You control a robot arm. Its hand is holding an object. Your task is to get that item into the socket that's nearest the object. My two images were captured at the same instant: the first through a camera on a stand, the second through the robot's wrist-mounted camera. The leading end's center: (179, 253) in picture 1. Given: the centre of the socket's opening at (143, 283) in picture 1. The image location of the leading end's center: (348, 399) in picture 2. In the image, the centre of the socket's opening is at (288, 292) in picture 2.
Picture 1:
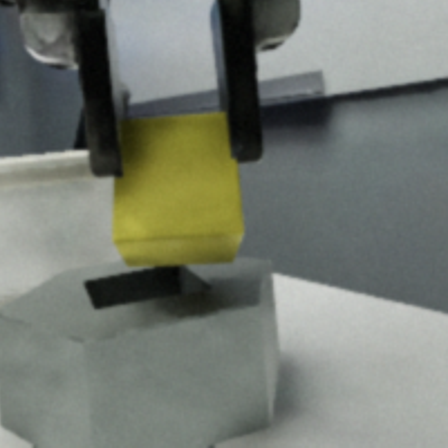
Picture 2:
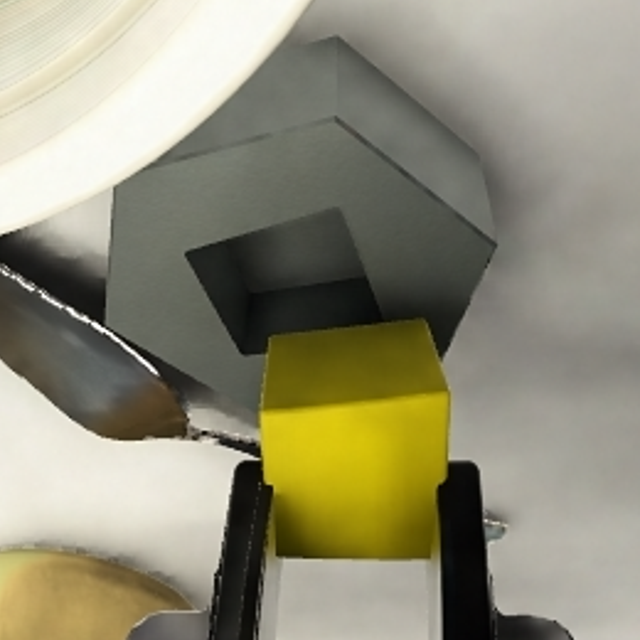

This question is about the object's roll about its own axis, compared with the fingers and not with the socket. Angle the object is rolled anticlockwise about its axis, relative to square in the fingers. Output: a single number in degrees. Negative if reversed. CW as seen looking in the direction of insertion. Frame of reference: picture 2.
1

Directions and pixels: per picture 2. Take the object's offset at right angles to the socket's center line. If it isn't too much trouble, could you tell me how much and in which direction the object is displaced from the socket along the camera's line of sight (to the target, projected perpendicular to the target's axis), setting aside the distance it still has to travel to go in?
16.5 mm away from the camera

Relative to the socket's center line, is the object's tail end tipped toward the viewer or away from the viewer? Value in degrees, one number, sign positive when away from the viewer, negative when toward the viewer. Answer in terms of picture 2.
-25

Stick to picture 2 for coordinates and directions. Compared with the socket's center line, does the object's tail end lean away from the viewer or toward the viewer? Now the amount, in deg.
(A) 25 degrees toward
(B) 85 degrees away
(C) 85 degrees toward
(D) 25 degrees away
A

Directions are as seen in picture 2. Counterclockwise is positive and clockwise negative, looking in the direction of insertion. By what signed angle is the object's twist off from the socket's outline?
-16°

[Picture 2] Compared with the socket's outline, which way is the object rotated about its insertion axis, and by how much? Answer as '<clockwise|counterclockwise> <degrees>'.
clockwise 16

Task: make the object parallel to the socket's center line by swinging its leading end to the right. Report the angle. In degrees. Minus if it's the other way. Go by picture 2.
1
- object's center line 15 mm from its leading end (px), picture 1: (177, 192)
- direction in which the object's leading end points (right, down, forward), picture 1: [0.06, 0.90, -0.43]
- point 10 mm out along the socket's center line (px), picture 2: (284, 334)
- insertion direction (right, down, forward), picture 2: [0.07, -0.59, 0.81]
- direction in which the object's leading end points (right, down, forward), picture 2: [0.04, -0.20, 0.98]
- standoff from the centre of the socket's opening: 10.5 mm
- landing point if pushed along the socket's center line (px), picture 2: (349, 356)
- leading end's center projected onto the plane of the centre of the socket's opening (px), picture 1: (184, 298)

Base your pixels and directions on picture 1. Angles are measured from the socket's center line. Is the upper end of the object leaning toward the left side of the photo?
No

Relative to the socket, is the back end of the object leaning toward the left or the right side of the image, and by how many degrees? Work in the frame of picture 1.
Toward the right side, 4 degrees
